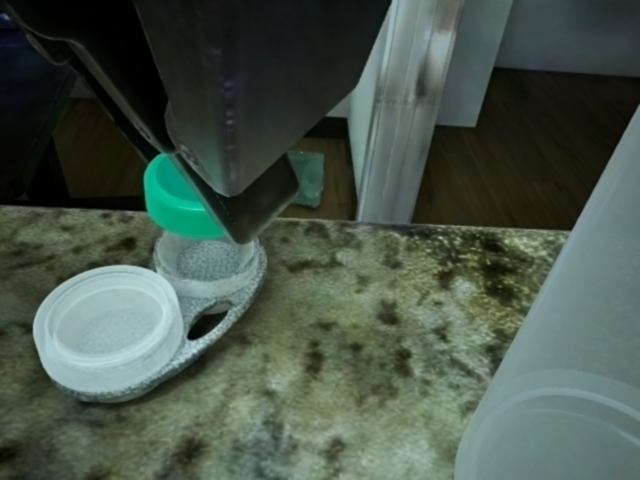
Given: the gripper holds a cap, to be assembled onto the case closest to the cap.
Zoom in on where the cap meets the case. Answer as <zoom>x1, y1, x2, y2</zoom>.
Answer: <zoom>100, 130, 310, 340</zoom>
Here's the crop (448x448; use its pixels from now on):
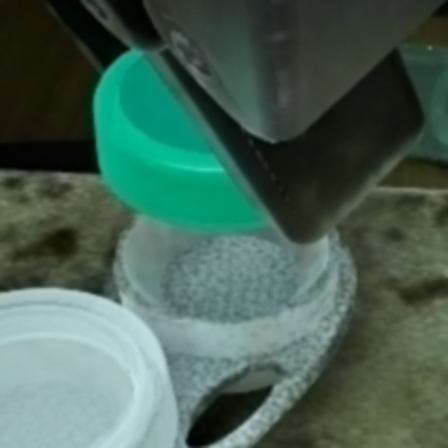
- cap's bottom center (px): (230, 146)
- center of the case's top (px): (227, 247)
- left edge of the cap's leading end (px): (98, 154)
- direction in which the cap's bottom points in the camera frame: [-0.09, 0.73, 0.68]
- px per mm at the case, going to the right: 8.1
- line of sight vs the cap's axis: 52°
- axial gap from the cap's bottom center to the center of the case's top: 0.0118 m
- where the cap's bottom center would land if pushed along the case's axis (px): (236, 220)
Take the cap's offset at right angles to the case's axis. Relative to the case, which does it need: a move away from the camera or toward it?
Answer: toward
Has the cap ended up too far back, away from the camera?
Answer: Yes
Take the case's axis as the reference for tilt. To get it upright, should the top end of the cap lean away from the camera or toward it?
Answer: away
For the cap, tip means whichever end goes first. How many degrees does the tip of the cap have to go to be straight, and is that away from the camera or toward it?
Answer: 3°, toward the camera
